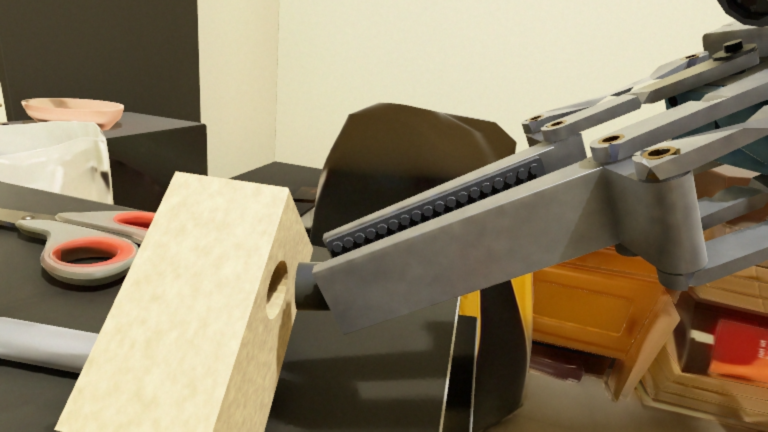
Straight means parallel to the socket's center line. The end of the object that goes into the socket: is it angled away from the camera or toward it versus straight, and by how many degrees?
Toward the camera, 5°
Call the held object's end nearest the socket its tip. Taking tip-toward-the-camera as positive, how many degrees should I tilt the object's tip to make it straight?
-5 degrees
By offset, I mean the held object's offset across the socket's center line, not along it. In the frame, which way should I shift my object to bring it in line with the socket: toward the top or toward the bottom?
bottom
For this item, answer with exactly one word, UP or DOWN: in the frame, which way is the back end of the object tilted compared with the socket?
UP
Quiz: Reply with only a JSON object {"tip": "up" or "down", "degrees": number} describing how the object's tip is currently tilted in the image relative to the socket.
{"tip": "down", "degrees": 9}
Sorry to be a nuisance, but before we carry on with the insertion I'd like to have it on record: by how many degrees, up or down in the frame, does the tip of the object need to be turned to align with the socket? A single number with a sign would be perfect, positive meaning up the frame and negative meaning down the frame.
+9°
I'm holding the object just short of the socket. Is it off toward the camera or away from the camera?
It's off away from the camera.
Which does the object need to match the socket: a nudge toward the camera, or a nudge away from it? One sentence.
It needs a nudge toward the camera.
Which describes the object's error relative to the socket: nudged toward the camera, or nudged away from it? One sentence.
It's nudged away from the camera.
